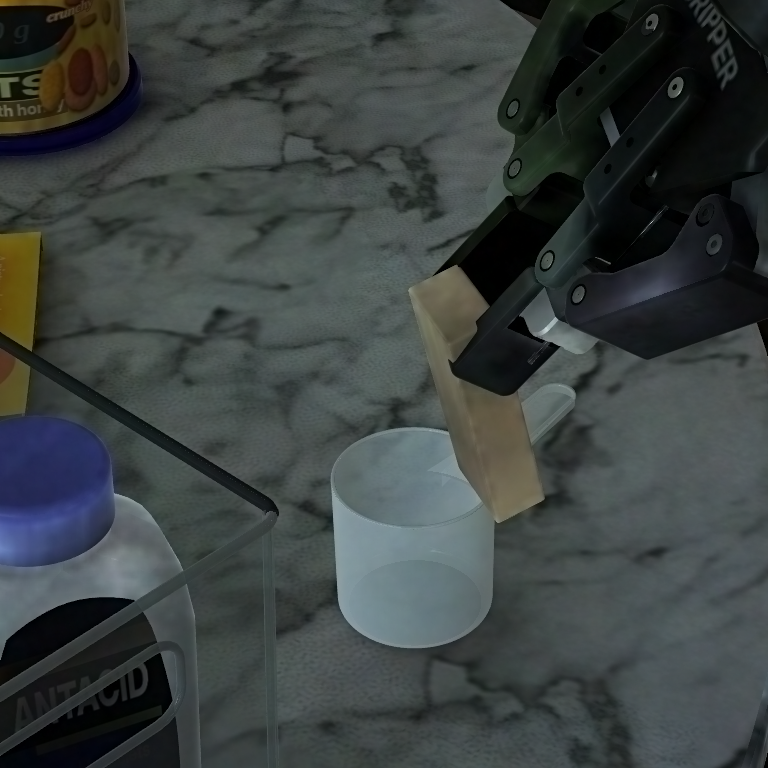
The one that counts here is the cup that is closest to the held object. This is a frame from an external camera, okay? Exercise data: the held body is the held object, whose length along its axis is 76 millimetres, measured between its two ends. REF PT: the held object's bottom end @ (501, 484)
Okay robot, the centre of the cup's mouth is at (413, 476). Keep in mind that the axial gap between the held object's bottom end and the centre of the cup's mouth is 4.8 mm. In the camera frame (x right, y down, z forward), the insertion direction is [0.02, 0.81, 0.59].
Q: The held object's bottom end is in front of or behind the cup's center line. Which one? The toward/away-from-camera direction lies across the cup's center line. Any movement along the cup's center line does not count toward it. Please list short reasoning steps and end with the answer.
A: Bottom at (501, 484), cup at (413, 476)
Gap along the axis ≈ 4.8 mm
Pushed straight in, it lands at (501, 497)
Its miss has a component of 21.8 px toward the viewer
Scale that way ≈ 2.17 px/mm
Offset = 21.8 / 2.17 = 10.0 mm
Final answer: In front
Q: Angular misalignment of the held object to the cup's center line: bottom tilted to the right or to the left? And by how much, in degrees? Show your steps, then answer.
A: Bottom at (501, 484)
50 mm back along its center line: (470, 367)
If it were straight, that would be at (502, 337)
The difference has a component of 32.6 px to the left
At about 3.72 px/mm, that's 32.6 / 3.72 = 8.8 mm
Its tail end leans asin(8.8 / 50) = 10° that way, so its bottom points to the right
Final answer: Right, 10 degrees
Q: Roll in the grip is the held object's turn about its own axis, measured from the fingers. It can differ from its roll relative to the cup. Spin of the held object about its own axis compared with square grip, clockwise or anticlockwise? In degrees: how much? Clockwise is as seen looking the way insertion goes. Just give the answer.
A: Anticlockwise, 14 degrees
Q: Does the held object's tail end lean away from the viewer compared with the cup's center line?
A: No
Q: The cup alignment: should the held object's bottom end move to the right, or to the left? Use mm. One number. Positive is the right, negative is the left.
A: -25.0
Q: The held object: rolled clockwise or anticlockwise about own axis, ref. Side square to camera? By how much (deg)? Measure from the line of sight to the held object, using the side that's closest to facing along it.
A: Anticlockwise, 16 degrees
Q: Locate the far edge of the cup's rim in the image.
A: (413, 428)
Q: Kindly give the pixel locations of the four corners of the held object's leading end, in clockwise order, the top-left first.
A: (458, 468), (505, 443), (546, 500), (497, 525)
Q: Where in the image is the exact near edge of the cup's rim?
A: (412, 525)
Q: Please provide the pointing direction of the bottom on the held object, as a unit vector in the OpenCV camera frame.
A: [0.20, 0.65, 0.74]
